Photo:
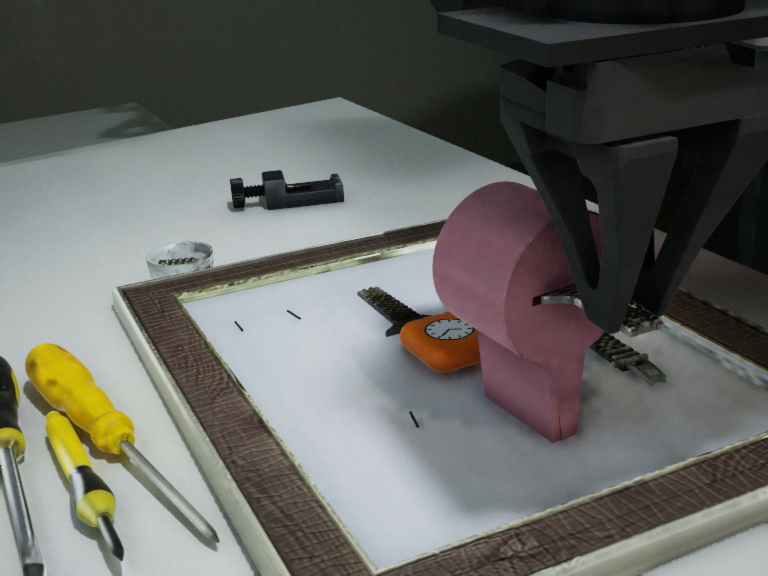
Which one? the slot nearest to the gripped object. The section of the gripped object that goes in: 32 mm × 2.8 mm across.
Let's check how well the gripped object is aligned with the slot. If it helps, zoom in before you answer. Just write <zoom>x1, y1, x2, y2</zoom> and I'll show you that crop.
<zoom>480, 180, 700, 400</zoom>
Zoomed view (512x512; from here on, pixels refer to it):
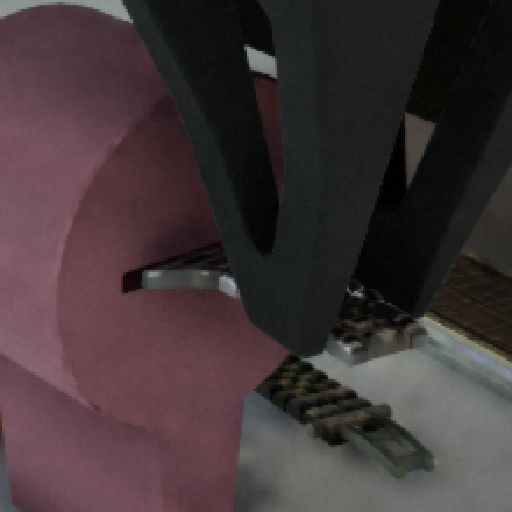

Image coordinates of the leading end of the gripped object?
[222, 250]

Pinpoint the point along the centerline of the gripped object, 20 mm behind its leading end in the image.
[315, 296]

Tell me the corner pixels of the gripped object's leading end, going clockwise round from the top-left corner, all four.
[141, 268], [300, 217], [299, 233], [141, 285]

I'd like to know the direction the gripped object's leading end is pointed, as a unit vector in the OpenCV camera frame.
[-0.52, -0.34, 0.78]

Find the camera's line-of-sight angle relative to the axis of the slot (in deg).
47

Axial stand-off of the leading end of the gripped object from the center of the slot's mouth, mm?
2.5 mm

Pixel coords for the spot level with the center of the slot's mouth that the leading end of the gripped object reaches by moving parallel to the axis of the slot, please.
[211, 245]

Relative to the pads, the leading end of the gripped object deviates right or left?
Left

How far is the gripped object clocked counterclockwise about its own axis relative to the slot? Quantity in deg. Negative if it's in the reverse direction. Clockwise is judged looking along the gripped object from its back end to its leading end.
-1

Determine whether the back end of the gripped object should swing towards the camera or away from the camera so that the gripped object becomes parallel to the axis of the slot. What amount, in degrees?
1° towards

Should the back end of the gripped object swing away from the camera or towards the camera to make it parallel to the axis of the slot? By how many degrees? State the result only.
1° towards
